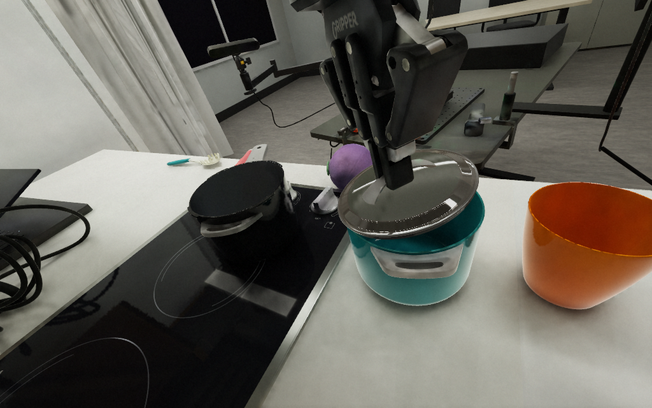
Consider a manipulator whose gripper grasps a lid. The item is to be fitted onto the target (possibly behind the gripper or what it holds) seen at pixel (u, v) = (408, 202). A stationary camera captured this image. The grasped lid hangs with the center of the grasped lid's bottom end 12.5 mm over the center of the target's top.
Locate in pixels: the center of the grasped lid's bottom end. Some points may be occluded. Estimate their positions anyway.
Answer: (401, 190)
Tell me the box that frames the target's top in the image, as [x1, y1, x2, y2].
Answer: [343, 168, 485, 253]
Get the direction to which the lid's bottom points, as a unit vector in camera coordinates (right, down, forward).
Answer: [0.41, 0.75, 0.52]
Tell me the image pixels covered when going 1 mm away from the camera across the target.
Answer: 0.7
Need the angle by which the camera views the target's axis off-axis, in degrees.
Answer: 52°
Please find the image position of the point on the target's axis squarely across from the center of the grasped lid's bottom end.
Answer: (408, 190)
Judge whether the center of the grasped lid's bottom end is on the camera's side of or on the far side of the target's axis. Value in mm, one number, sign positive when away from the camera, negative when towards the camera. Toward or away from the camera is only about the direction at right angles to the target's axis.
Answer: 0.3
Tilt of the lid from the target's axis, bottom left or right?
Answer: right
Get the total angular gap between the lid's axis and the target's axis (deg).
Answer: 13°
